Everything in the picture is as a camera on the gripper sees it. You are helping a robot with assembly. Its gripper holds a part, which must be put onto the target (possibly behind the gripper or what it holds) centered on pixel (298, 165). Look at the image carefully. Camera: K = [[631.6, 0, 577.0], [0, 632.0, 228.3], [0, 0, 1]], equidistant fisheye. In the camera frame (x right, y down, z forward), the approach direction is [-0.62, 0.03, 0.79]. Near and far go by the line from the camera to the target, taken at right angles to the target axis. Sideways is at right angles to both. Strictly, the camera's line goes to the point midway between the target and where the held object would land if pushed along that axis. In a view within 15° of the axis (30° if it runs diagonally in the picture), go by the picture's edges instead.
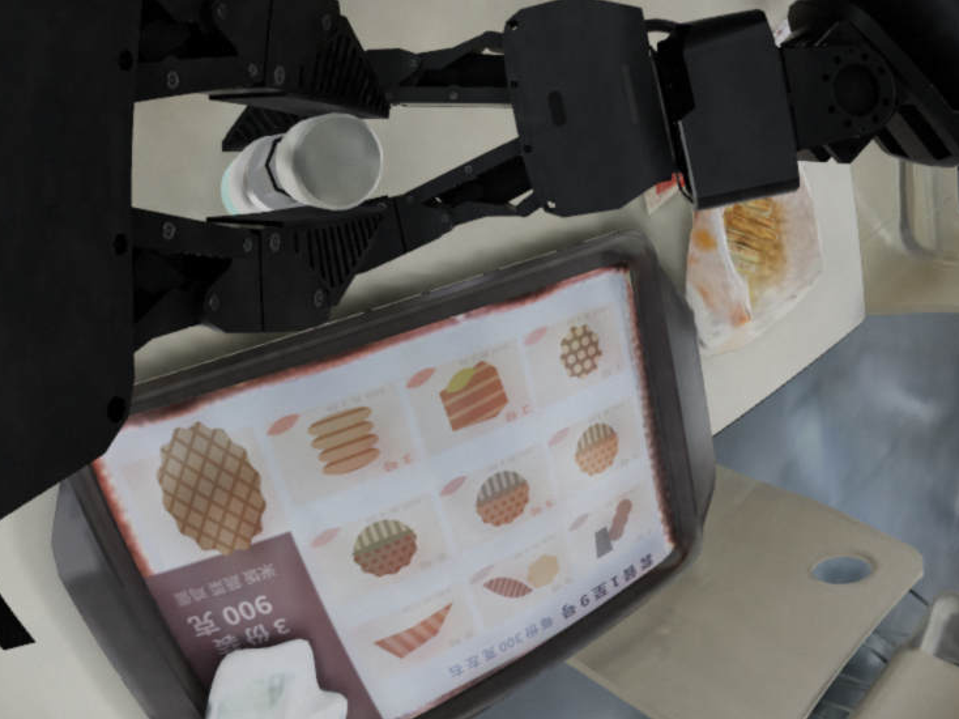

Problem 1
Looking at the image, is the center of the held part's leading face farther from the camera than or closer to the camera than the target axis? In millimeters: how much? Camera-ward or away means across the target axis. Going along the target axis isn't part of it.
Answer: farther, 5 mm

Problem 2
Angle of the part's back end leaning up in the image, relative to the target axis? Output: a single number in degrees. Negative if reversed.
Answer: -6.9

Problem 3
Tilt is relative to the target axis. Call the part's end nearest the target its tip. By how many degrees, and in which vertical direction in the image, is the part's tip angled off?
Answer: 6.9° up

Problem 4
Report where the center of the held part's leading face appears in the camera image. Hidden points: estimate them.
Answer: [317, 161]

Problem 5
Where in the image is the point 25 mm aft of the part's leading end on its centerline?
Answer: [339, 161]

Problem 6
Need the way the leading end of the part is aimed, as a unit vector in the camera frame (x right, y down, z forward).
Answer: [-0.64, -0.09, 0.77]

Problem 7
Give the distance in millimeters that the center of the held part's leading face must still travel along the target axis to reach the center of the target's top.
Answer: Hard to tell when looking along the axis: roughly 0 to 20 mm. A look from the side would help.

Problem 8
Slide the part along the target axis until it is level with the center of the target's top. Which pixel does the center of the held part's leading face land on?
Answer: [312, 164]

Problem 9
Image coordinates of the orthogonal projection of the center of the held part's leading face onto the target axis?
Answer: [303, 162]

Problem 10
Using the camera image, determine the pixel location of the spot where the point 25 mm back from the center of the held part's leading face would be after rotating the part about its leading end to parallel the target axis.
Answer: [337, 151]
